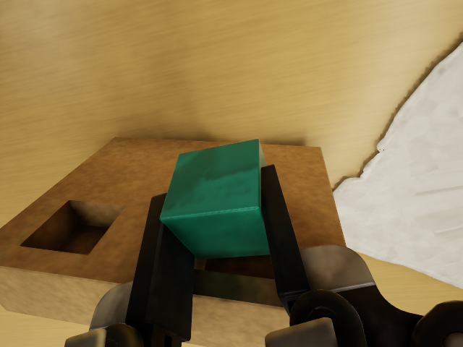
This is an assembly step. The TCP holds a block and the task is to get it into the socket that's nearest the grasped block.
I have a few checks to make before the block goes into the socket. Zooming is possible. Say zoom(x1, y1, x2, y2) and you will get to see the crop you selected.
zoom(140, 150, 320, 330)
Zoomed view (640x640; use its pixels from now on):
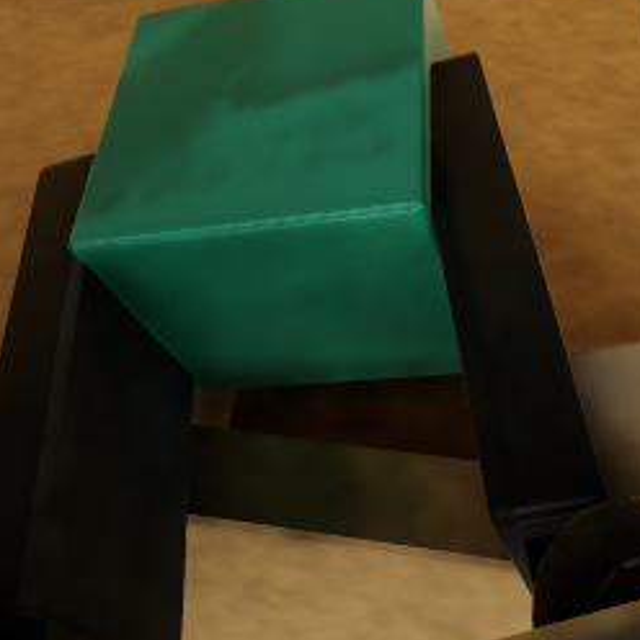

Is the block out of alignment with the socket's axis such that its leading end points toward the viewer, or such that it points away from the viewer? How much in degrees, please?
Away, 13°

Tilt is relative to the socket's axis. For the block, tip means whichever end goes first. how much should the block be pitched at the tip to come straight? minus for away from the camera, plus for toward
+13°

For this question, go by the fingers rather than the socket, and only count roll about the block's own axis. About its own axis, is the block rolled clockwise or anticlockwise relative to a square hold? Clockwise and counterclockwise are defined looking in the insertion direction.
Clockwise

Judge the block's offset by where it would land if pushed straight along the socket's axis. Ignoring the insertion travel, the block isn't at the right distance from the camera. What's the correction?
Bring it closer to the camera.

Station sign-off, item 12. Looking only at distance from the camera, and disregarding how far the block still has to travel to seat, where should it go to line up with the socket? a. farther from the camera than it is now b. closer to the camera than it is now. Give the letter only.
b

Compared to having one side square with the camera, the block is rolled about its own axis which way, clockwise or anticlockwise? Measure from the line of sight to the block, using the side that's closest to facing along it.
Clockwise

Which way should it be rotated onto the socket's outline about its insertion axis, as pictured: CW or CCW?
CW

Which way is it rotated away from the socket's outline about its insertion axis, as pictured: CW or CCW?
CCW

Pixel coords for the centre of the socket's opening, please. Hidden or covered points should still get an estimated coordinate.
(356, 328)

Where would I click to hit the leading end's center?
(346, 260)

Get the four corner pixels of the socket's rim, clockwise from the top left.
(250, 226), (499, 249), (496, 464), (182, 423)

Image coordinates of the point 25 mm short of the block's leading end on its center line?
(265, 110)

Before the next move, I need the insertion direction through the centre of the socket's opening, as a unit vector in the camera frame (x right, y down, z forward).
[0.03, 0.83, 0.55]

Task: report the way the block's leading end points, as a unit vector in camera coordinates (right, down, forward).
[0.30, 0.66, 0.69]

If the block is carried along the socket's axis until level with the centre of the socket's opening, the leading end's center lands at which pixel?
(348, 307)

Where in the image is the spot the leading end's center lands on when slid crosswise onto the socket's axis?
(355, 280)

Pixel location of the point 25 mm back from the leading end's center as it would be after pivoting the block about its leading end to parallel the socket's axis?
(342, 61)
